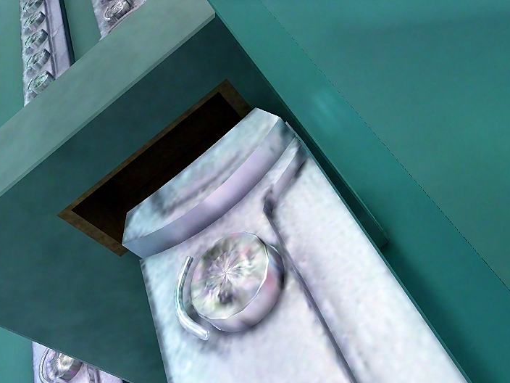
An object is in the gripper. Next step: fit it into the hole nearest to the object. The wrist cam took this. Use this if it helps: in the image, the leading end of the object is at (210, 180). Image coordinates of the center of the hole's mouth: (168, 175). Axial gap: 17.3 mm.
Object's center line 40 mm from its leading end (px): (279, 337)
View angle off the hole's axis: 39 degrees
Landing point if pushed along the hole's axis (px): (189, 133)
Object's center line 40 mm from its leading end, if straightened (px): (281, 341)
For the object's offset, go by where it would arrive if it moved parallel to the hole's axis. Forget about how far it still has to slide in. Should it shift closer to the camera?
No
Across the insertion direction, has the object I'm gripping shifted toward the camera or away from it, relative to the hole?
It has shifted toward the camera.
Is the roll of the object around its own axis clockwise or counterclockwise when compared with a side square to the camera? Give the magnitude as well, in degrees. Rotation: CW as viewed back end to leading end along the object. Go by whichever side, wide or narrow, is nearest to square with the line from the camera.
Counterclockwise, 19 degrees
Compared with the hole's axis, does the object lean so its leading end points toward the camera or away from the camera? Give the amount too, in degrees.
Away, 2 degrees
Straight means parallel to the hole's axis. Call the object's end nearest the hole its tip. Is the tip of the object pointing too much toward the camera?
No
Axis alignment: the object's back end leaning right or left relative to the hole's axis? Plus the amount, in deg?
0 degrees
